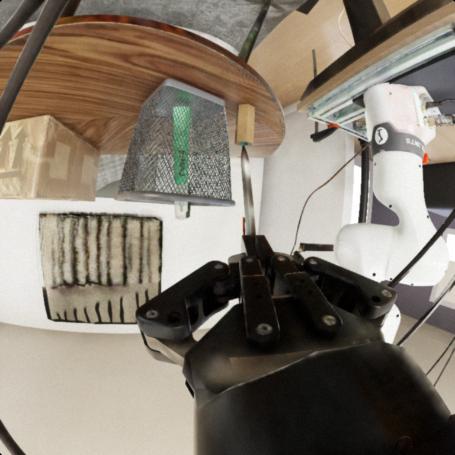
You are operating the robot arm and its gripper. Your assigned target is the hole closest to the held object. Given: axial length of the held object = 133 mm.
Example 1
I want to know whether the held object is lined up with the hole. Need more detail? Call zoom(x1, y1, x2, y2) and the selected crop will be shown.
zoom(190, 90, 290, 190)
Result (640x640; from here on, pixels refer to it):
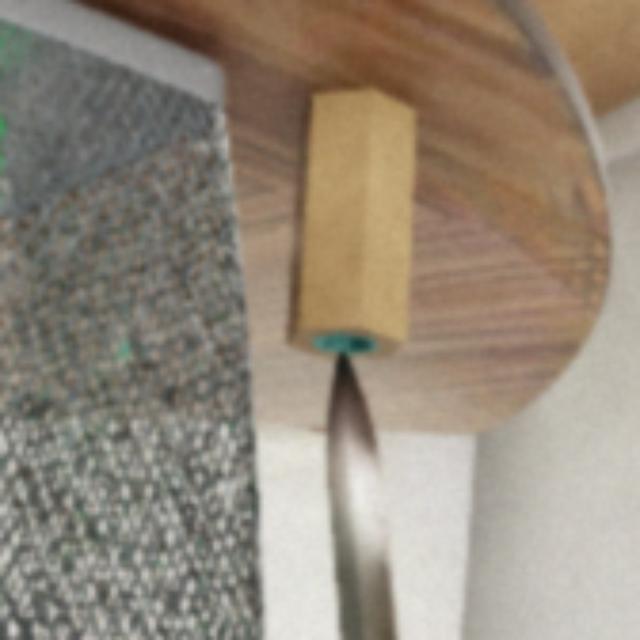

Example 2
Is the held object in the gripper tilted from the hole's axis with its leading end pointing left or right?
Left

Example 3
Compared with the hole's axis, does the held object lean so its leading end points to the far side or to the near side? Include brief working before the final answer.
If it were straight, the held object would be seen about 73° from end-on
It's seen about 45° from end-on
Its back end leans 73 - 45 = 28° to the near side, so its leading end points to the far side
=> Far side
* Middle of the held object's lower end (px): [342, 354]
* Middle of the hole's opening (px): [345, 344]
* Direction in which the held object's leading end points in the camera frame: [-0.03, -0.91, 0.41]
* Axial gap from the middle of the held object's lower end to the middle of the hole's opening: 1.7 mm
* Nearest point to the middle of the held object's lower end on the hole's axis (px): [344, 353]
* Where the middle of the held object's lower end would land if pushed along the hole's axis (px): [342, 344]
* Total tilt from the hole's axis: 29°
